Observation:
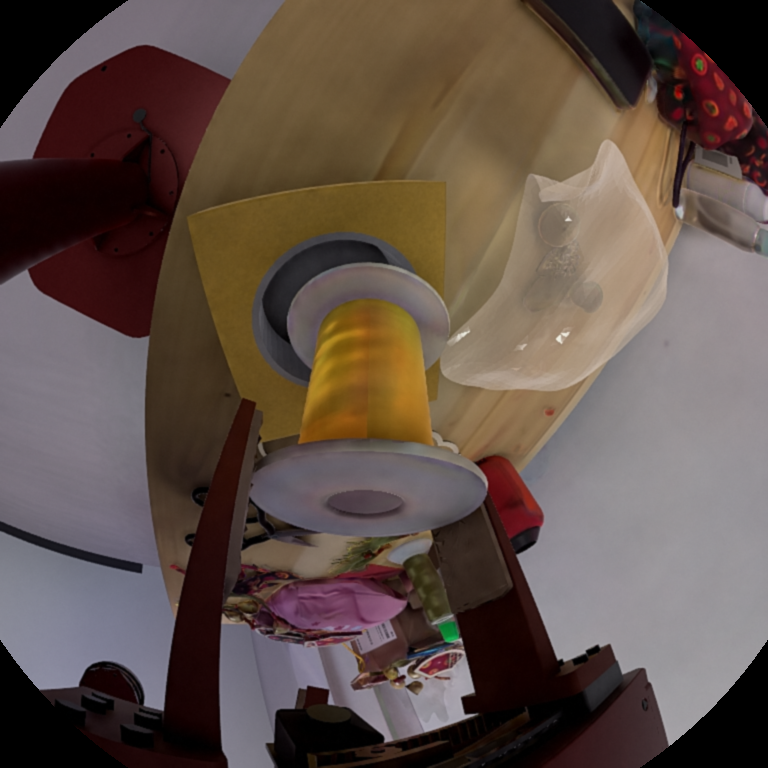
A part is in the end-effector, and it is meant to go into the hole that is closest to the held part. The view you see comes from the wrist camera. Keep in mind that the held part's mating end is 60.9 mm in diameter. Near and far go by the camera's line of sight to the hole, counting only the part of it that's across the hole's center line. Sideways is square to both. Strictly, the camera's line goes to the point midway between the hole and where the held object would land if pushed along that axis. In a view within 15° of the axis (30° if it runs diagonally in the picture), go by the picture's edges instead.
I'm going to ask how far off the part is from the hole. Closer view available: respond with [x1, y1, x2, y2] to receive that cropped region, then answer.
[150, 200, 560, 610]
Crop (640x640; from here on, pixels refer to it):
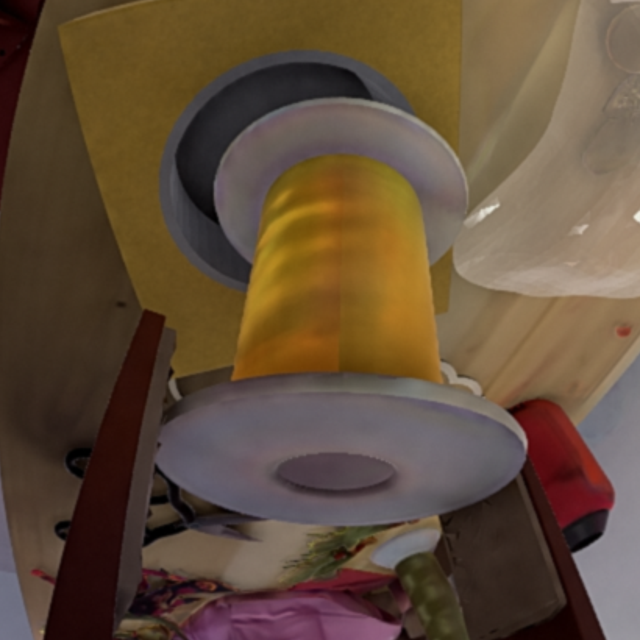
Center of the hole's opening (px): x=298, y=185
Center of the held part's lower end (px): x=340, y=206
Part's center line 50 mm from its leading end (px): x=332, y=394
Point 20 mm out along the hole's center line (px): x=315, y=220
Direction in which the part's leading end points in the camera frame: [-0.01, -0.76, 0.65]
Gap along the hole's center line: 15.4 mm
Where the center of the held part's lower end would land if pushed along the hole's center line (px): x=325, y=181
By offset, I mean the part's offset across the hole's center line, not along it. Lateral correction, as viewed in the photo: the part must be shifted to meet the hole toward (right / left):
Left
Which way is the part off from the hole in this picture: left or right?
right
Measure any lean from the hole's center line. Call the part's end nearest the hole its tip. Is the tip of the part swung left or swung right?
It's swung right.
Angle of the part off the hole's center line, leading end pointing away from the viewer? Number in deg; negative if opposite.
-6
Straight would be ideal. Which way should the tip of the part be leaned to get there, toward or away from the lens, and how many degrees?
Away from the lens, 6°
